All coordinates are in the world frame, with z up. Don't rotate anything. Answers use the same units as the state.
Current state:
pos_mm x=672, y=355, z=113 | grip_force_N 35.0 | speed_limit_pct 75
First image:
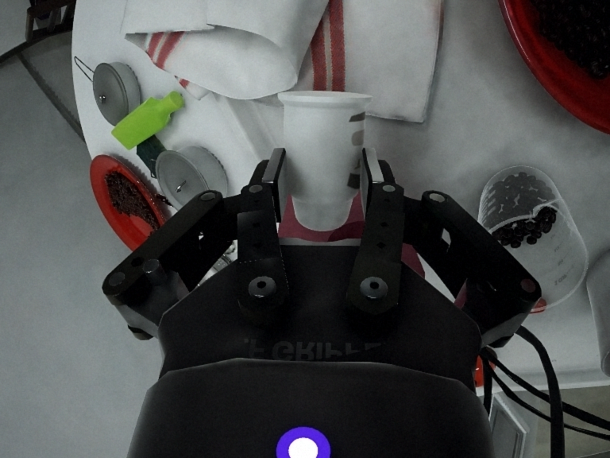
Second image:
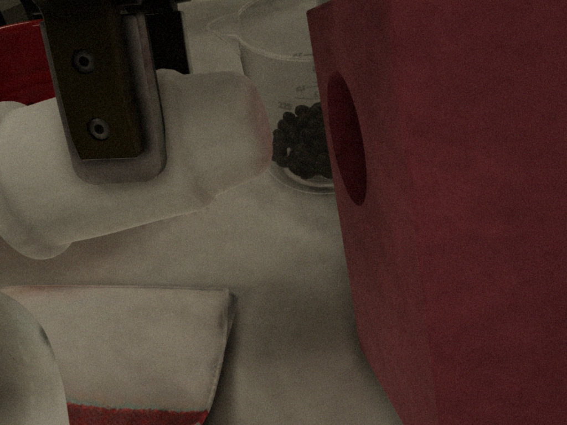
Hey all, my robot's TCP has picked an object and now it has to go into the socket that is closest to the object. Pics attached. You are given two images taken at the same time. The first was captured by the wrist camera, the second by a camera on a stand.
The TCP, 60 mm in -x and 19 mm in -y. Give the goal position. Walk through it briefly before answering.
Now at x=672, y=355, z=113
Move by x=-60, y=-19, z=0
x: 672 - 60 = 612
y: 355 - 19 = 336
z: 113 + 0 = 113
=> x=612, y=336, z=113
